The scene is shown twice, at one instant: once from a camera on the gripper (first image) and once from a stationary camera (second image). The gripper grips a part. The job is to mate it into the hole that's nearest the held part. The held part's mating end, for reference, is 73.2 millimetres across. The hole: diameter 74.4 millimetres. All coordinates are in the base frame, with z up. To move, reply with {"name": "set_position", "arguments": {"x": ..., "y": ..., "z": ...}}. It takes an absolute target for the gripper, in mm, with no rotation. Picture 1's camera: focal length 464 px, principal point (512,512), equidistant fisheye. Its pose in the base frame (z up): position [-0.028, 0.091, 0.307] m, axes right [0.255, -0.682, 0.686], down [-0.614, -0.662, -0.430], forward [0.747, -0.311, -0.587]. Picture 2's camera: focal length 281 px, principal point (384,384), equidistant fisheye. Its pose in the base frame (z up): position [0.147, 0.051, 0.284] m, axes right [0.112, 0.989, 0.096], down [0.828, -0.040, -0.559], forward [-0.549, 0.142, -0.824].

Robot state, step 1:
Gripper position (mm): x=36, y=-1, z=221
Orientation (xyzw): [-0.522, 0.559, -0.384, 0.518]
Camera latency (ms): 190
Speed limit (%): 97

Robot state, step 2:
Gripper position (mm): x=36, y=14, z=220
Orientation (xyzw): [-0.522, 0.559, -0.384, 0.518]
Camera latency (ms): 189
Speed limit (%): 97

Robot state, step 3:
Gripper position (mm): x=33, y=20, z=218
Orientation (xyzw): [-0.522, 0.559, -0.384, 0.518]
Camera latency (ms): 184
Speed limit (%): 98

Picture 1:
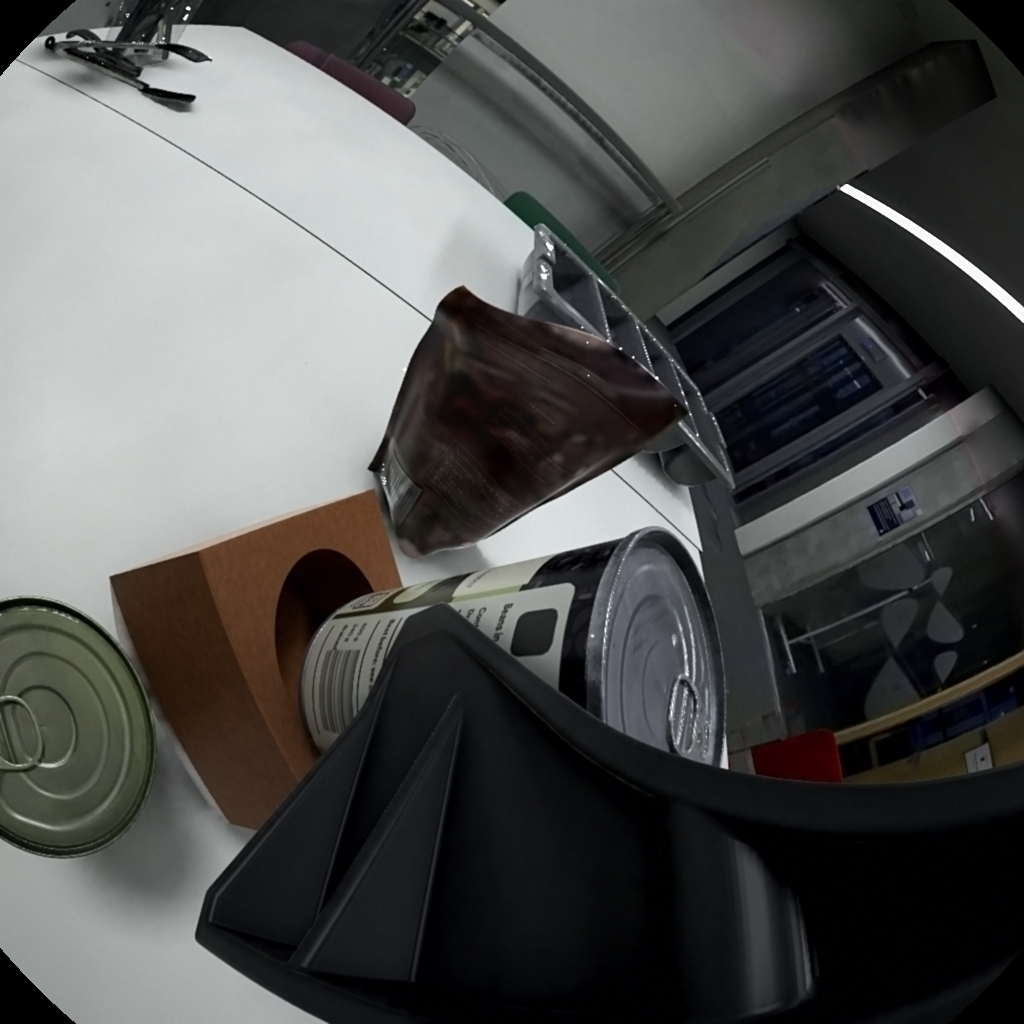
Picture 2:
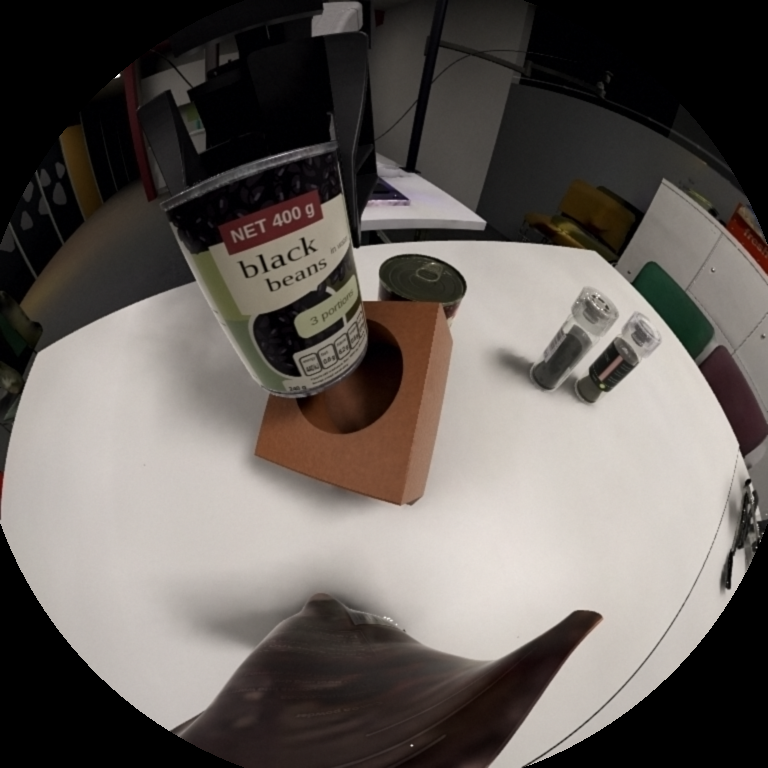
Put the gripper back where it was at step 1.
{"name": "set_position", "arguments": {"x": 36, "y": -1, "z": 221}}

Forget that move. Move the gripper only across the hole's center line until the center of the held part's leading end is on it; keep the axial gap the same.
{"name": "set_position", "arguments": {"x": 47, "y": 33, "z": 221}}

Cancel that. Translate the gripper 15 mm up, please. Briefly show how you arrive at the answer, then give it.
Now at x=33, y=20, z=218
Move by x=0, y=0, z=15
x: 33 + 0 = 33
y: 20 + 0 = 20
z: 218 + 15 = 233
Answer: {"name": "set_position", "arguments": {"x": 33, "y": 20, "z": 233}}
